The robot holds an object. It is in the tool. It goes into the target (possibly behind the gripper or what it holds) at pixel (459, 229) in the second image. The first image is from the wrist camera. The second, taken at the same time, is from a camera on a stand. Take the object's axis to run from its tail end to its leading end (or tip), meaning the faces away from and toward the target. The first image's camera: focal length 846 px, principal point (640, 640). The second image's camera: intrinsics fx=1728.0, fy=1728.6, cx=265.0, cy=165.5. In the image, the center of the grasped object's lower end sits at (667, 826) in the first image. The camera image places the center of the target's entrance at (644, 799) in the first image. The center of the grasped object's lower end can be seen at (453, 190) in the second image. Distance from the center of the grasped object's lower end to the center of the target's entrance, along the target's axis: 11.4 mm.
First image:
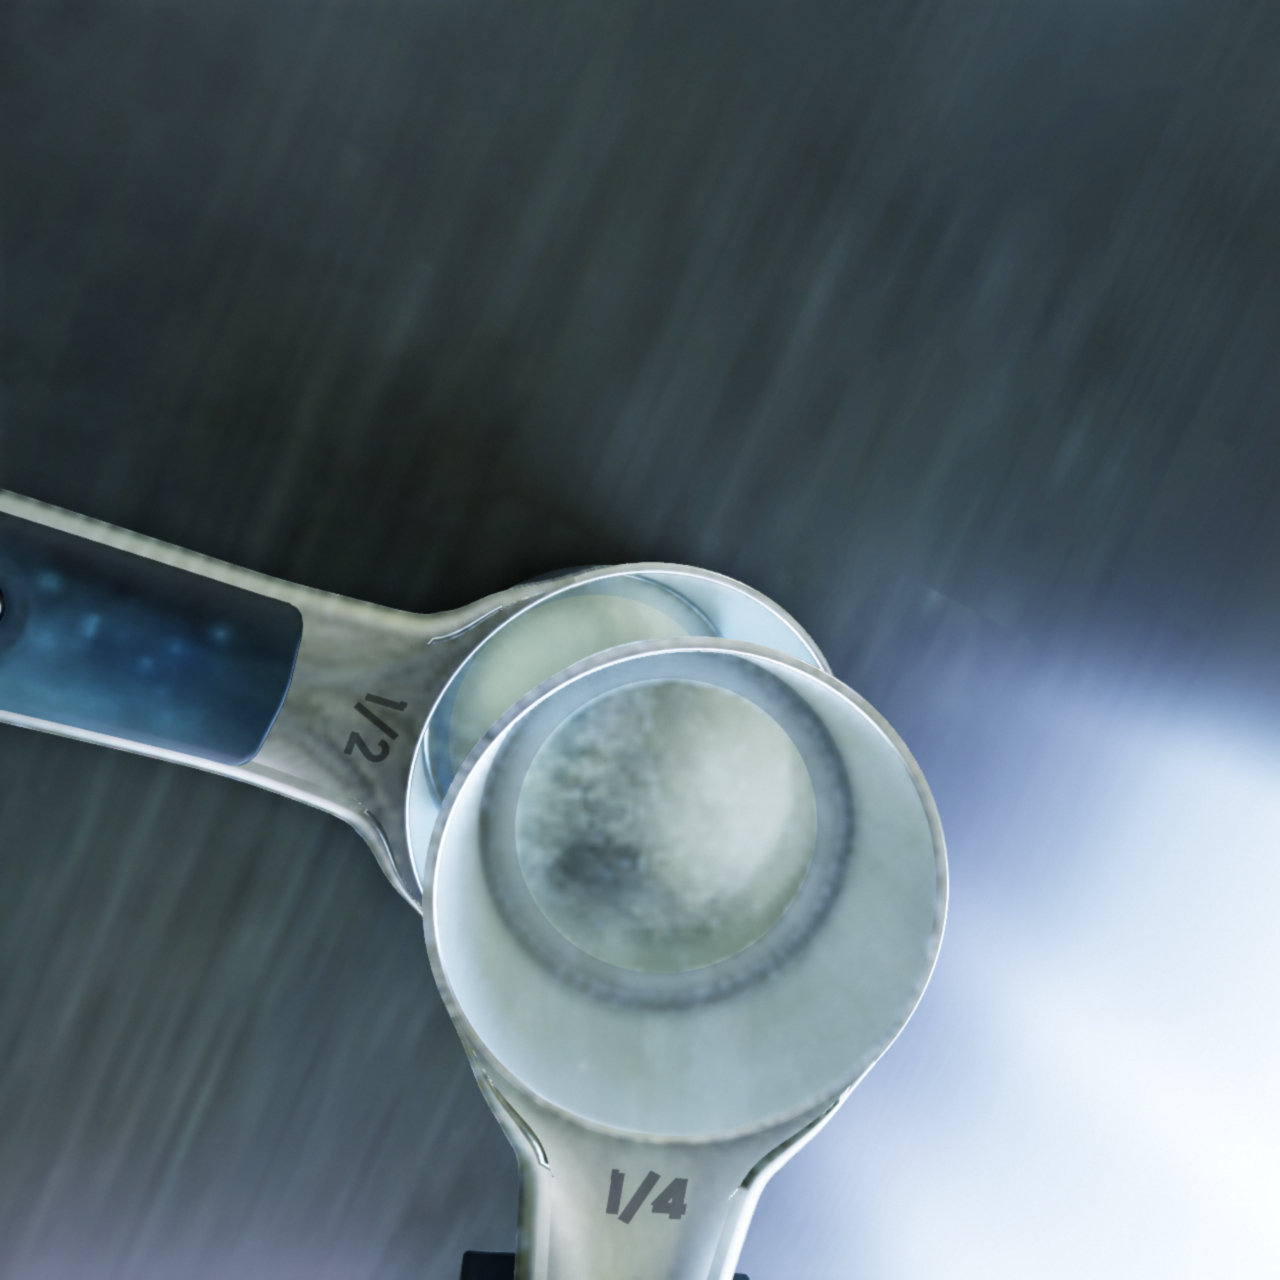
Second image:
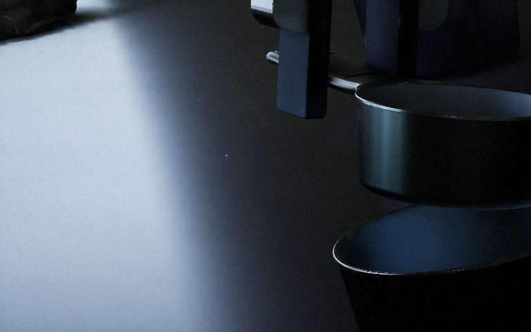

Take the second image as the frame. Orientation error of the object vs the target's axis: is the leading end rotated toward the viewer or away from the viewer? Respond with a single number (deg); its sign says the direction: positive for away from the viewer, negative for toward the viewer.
-3
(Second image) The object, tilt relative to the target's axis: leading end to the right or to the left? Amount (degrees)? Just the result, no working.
14° left
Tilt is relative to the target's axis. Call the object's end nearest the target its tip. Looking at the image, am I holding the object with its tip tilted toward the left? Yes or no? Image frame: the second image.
Yes
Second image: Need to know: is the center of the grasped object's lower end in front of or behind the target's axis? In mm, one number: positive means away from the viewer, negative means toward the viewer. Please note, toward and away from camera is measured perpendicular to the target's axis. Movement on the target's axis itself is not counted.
-0.3
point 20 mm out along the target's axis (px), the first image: (689, 856)
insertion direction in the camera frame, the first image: [-0.30, -0.20, 0.93]
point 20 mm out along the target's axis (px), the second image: (447, 161)
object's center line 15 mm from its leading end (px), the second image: (457, 137)
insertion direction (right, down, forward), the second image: [0.19, 0.95, 0.23]
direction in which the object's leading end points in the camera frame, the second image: [-0.05, 0.98, 0.19]
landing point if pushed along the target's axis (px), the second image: (460, 229)
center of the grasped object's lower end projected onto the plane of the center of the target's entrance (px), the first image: (643, 796)
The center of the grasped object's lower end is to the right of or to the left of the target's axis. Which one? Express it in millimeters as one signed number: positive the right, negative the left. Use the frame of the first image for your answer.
-0.2
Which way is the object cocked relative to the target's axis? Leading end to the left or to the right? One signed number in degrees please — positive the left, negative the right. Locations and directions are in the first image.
-13
